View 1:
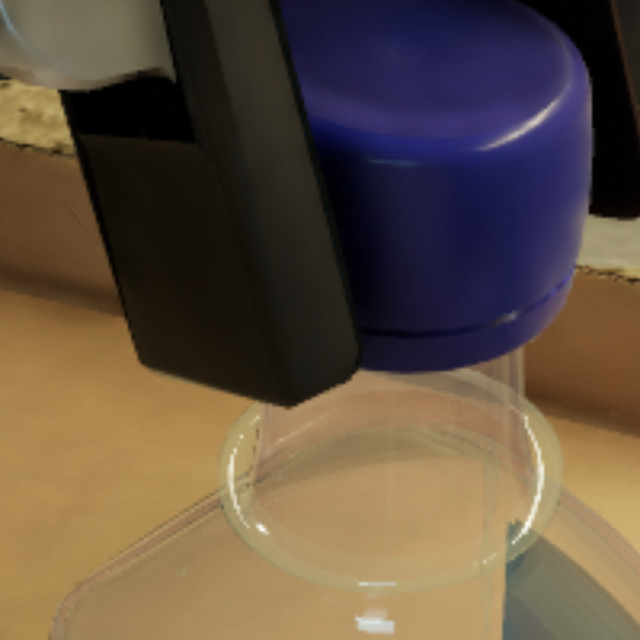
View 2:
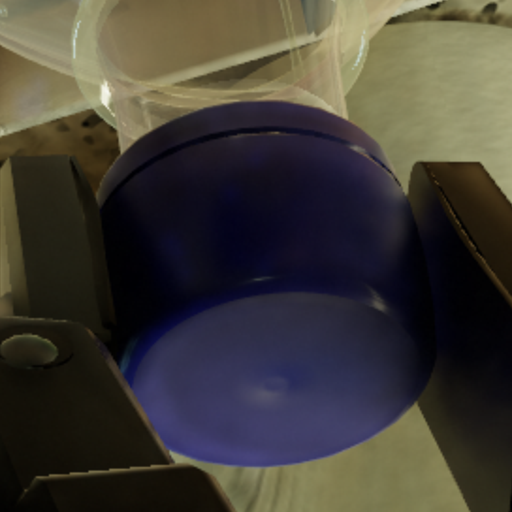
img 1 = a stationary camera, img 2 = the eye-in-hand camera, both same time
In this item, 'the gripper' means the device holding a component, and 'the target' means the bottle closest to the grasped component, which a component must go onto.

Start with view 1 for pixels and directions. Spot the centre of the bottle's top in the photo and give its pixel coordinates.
(393, 309)
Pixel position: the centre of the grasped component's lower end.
(399, 269)
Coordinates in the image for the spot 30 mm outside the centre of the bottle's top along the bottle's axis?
(393, 6)
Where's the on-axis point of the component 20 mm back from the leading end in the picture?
(411, 69)
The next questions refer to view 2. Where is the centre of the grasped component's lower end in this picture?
(242, 204)
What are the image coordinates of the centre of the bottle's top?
(237, 165)
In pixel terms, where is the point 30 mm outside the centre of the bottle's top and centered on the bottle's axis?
(274, 406)
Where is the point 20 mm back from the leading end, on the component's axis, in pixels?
(272, 368)
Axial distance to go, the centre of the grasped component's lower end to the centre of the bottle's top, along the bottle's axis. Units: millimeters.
5 mm
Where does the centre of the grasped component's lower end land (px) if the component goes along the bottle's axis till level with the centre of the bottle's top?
(237, 170)
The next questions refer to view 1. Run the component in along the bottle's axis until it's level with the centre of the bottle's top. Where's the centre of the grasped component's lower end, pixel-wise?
(399, 312)
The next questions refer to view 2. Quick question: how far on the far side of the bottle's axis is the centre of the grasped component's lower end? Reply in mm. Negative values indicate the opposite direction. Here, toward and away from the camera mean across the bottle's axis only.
1
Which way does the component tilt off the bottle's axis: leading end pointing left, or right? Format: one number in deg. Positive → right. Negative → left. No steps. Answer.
-1
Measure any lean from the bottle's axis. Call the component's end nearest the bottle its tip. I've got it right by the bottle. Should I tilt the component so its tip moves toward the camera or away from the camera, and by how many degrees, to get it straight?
Tip away from the camera, 2°
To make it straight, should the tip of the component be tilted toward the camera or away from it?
The tip should be tilted 2° away from the camera.
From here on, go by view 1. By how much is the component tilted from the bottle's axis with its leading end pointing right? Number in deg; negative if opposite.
-3
